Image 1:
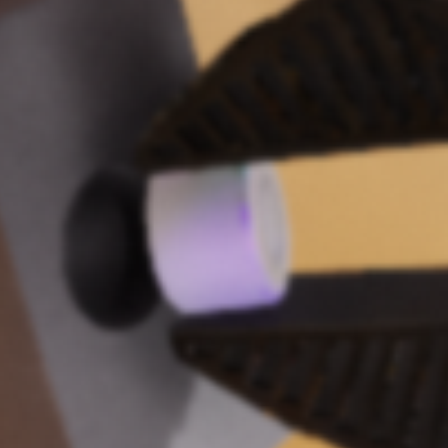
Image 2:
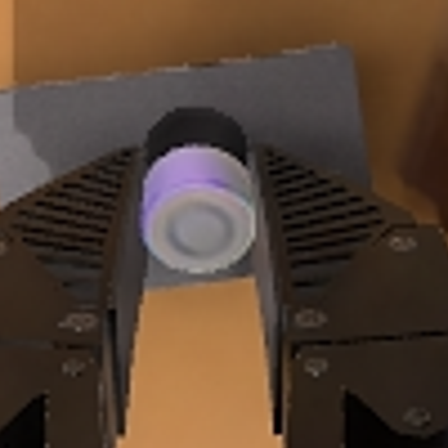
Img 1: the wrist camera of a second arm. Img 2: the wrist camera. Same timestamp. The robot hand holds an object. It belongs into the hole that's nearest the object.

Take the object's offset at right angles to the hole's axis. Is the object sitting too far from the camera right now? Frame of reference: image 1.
Yes
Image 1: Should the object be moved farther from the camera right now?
No
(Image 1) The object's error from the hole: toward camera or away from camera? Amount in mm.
Away from camera, 6 mm.
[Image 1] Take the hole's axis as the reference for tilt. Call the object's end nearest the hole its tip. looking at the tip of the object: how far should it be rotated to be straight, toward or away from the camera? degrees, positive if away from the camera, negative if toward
+22°
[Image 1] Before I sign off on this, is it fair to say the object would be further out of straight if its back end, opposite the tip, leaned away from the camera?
Yes
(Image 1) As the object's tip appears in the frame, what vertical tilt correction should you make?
Tip tilted up
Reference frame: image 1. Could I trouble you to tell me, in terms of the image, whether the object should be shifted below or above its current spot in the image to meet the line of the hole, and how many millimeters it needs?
Below, 2 mm
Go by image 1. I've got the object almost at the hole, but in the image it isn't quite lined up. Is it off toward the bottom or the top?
top
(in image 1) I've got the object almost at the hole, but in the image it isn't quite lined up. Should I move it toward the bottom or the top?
bottom
